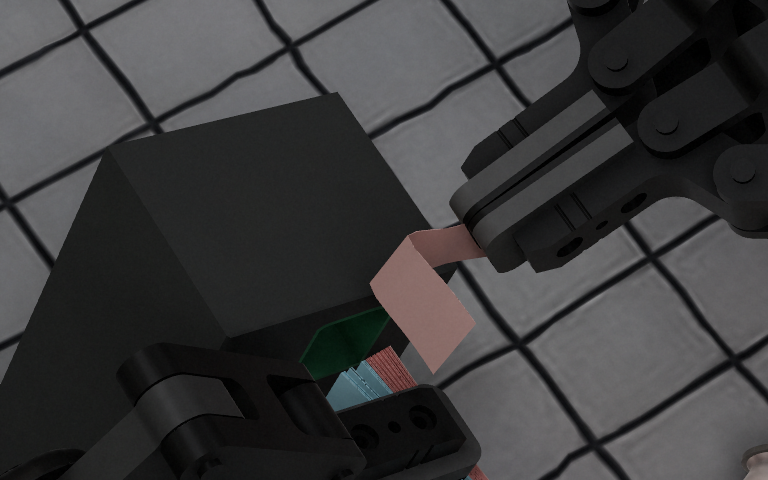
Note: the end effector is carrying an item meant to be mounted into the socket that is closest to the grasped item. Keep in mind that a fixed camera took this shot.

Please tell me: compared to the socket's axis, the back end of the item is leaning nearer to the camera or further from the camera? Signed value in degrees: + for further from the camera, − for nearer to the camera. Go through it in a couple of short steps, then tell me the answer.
If it were straight, the item would be seen about 69° from end-on
It's seen about 76° from end-on
Its back end leans 76 - 69 = 7° further from the camera, so its leading end points nearer to the camera
=> 7

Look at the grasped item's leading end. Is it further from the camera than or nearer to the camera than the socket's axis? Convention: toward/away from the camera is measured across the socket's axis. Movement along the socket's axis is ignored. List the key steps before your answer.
Leading end at [350, 379], socket at [340, 346]
Gap along the axis ≈ 10.3 mm
Pushed straight in, it lands at [327, 344]
Its miss has a component of 9.1 px nearer to the camera
Scale that way ≈ 1.61 px/mm
Offset = 9.1 / 1.61 = 5.7 mm
=> nearer

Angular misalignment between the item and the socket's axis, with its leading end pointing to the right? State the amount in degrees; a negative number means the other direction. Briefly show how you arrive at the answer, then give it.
Leading end at [350, 379]
10 mm back along its center line: [380, 412]
If it were straight, that would be at [374, 415]
The difference has a component of 7.0 px to the right
At about 4.5 px/mm, that's 7.0 / 4.5 = 1.6 mm
Its back end leans asin(1.6 / 10) = 9° that way, so its leading end points to the left
=> -9

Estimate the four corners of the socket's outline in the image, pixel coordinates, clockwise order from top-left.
[322, 326], [396, 303], [357, 365], [285, 389]

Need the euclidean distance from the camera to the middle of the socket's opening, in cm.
54.6 cm

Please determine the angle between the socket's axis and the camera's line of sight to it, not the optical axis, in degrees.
69

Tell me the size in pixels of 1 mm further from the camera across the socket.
1.6

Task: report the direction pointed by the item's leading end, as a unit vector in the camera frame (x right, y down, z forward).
[-0.66, -0.70, 0.27]

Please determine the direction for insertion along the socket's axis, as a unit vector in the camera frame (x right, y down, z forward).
[-0.52, -0.76, 0.39]
